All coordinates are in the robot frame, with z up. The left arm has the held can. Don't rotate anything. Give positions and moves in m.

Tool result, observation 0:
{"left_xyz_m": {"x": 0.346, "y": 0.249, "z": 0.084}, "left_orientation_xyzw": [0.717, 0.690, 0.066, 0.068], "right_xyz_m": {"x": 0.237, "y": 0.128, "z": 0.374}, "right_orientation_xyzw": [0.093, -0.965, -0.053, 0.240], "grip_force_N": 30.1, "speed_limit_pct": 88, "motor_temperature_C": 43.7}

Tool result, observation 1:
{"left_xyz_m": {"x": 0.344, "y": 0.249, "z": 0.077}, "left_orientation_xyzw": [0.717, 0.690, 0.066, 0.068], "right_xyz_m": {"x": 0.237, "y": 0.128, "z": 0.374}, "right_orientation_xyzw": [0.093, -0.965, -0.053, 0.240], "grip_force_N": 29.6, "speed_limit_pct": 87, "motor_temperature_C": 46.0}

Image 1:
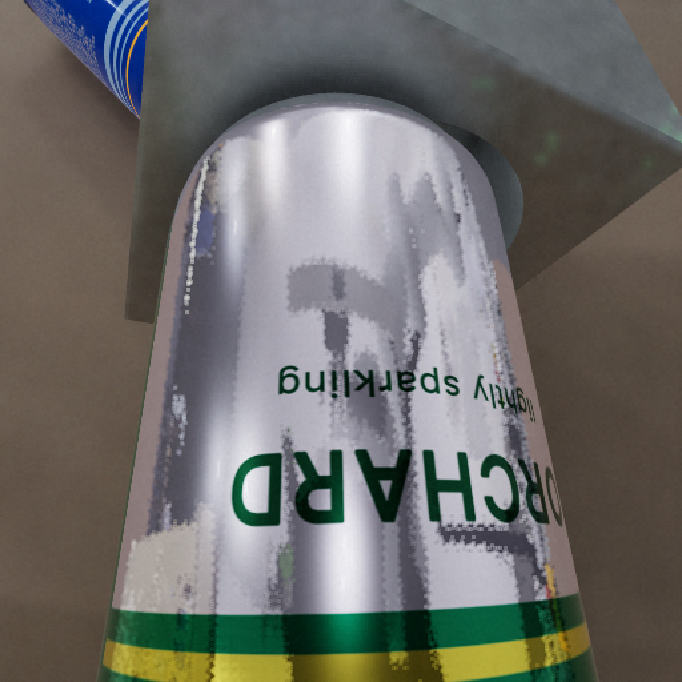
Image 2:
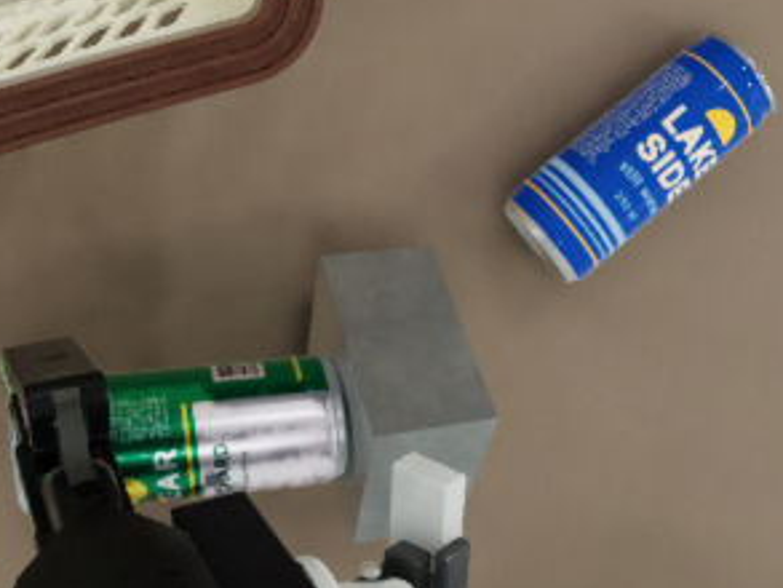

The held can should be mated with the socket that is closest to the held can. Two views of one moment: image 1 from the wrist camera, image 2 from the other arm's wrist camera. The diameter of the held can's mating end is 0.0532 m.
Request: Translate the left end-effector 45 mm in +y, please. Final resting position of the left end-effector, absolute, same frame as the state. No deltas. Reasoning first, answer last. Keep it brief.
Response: Now at {"x": 0.344, "y": 0.249, "z": 0.077}
Move by {"x": 0.000, "y": 0.045, "z": 0.000}
x: 0.344 + 0.000 = 0.344
y: 0.249 + 0.045 = 0.294
z: 0.077 + 0.000 = 0.077
=> {"x": 0.344, "y": 0.294, "z": 0.077}

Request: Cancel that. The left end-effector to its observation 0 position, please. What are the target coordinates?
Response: {"x": 0.346, "y": 0.249, "z": 0.084}
